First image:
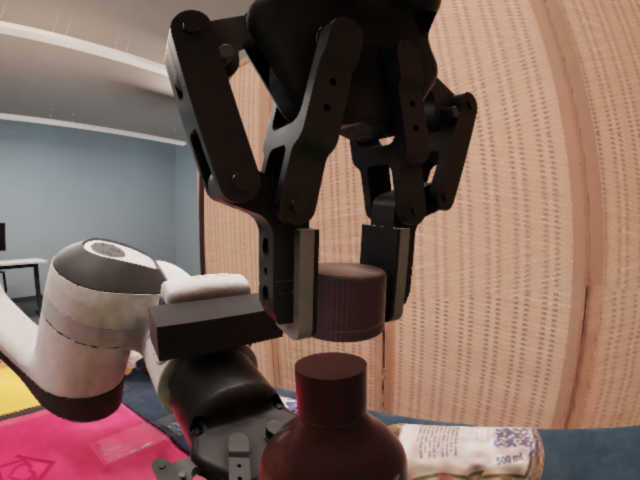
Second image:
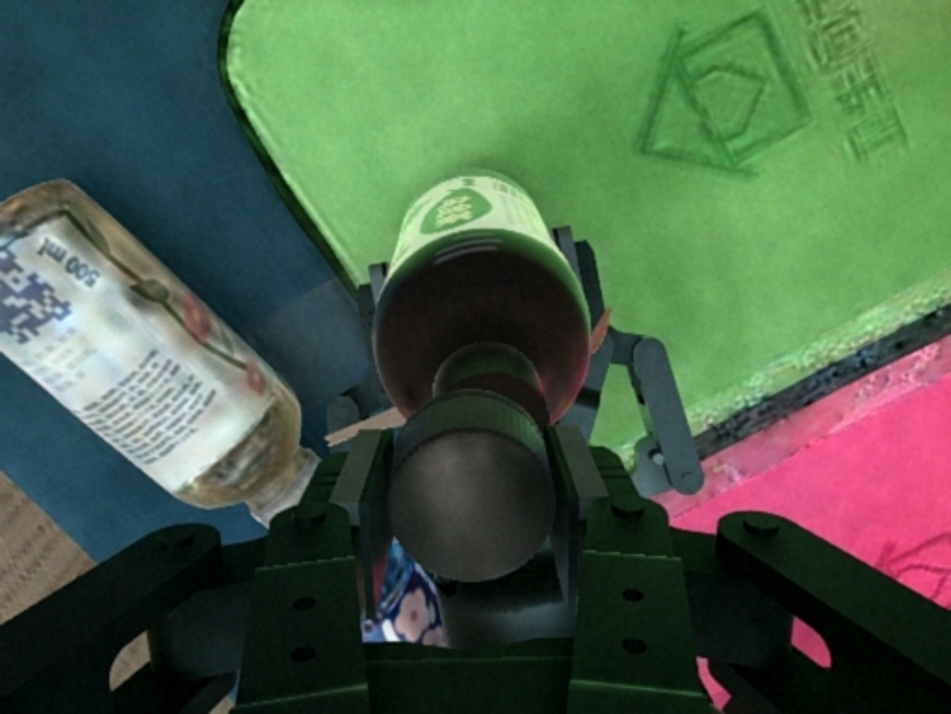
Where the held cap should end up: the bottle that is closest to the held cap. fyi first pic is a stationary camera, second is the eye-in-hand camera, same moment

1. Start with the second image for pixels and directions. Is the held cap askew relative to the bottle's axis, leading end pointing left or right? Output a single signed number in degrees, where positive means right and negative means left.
0
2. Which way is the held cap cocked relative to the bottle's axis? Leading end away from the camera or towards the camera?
away
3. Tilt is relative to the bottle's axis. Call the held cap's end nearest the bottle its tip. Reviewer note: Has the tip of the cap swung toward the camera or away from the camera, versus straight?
The tip has swung 5° away from the camera.
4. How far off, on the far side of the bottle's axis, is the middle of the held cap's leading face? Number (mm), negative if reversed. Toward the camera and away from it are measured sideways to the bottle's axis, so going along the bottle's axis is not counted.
0.2
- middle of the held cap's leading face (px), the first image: (341, 327)
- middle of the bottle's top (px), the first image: (330, 364)
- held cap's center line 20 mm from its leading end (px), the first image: (343, 276)
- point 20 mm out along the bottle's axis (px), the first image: (329, 314)
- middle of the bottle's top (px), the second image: (490, 427)
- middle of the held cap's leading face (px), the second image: (470, 459)
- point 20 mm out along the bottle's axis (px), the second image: (495, 470)
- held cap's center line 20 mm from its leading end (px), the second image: (471, 503)
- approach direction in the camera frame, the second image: [-0.03, -0.36, 0.93]
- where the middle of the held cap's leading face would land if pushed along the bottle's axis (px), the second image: (468, 429)
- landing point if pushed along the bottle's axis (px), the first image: (341, 361)
